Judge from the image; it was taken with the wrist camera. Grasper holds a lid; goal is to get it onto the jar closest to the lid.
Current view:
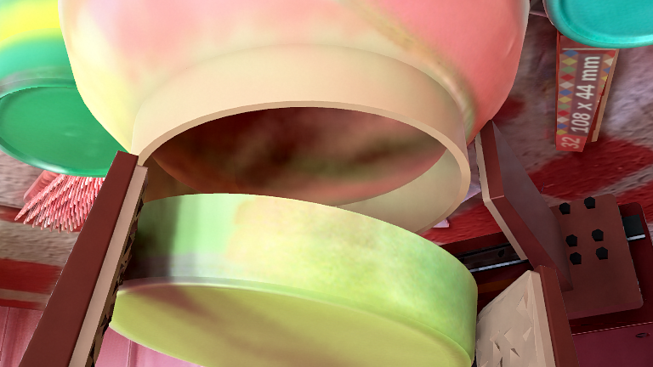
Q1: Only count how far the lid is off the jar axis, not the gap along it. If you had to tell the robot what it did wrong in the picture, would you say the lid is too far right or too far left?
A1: I'd say it's too far left.
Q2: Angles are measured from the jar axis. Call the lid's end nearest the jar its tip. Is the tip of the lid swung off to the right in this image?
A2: Yes.
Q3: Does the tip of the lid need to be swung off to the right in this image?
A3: No.
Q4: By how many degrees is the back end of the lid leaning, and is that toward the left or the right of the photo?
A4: 10°, toward the left.
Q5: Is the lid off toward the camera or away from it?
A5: away
